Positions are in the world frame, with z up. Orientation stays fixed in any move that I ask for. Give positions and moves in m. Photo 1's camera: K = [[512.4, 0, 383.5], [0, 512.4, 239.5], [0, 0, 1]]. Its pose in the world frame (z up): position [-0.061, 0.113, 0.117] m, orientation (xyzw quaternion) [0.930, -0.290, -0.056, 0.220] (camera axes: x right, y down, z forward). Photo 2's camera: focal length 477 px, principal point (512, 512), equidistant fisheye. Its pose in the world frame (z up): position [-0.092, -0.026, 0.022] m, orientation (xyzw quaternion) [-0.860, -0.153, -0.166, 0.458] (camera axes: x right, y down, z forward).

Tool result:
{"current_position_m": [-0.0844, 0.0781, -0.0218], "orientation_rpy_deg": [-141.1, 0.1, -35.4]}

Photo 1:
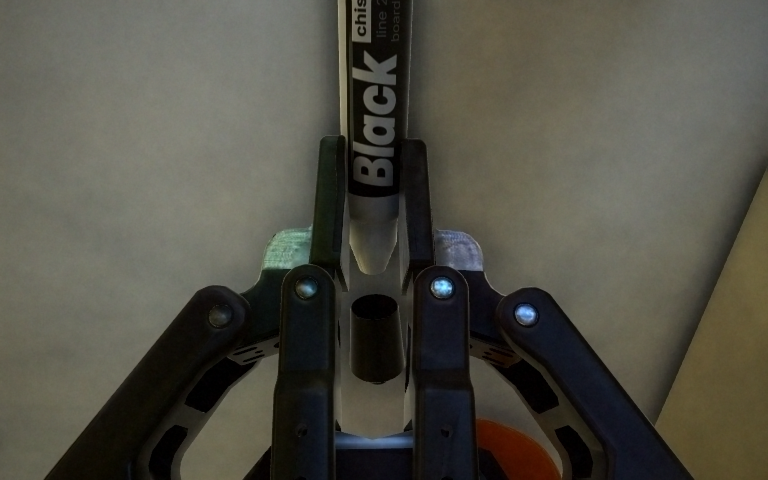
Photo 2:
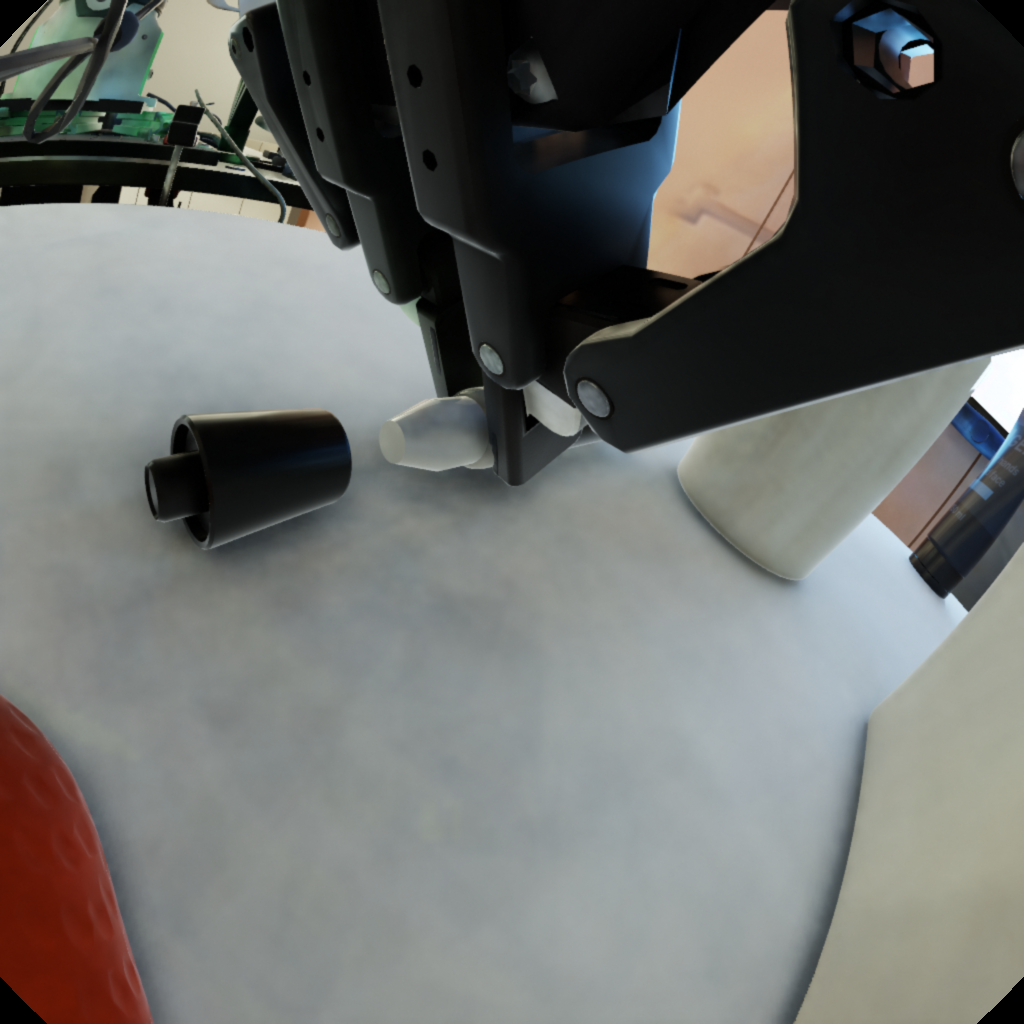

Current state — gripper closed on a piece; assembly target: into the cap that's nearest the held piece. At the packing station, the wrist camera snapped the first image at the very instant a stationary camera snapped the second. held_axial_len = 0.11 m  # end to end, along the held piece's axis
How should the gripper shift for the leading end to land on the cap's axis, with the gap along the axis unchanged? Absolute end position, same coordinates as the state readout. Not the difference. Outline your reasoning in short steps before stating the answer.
Now at [-0.0844, 0.0781, -0.0218]
Move by [-0.0001, 0.0000, -0.0004]
x: -0.0844 - 0.0001 = -0.0845
y: 0.0781 + 0.0000 = 0.0781
z: -0.0218 - 0.0004 = -0.0222
=> [-0.0845, 0.0781, -0.0222]
